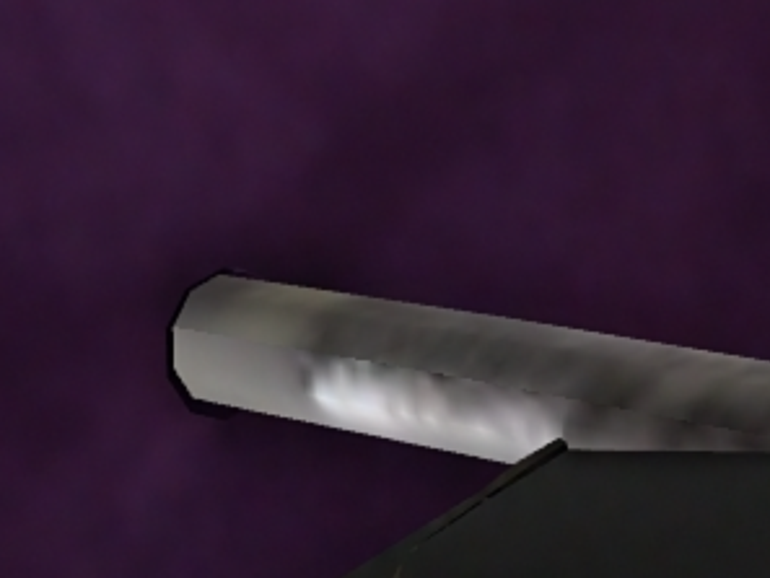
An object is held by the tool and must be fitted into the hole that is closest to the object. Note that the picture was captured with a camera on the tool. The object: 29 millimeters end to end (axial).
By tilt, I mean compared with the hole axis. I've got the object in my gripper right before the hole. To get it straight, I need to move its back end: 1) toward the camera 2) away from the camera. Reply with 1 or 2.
1
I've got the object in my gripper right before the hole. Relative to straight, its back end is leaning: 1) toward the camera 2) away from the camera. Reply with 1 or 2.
2
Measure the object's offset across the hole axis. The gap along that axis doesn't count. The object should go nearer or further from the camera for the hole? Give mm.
Further, 1 mm.
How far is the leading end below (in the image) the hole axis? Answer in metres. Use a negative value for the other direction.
0.000
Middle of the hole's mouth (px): (226, 343)
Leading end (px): (220, 339)
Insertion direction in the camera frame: [-0.66, -0.07, 0.75]
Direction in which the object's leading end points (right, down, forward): [-0.70, -0.07, 0.71]
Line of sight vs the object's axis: 42.0°
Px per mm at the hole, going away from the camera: 20.4
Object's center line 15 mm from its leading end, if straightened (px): (498, 396)
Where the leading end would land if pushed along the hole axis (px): (213, 337)
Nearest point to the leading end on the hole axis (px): (233, 344)
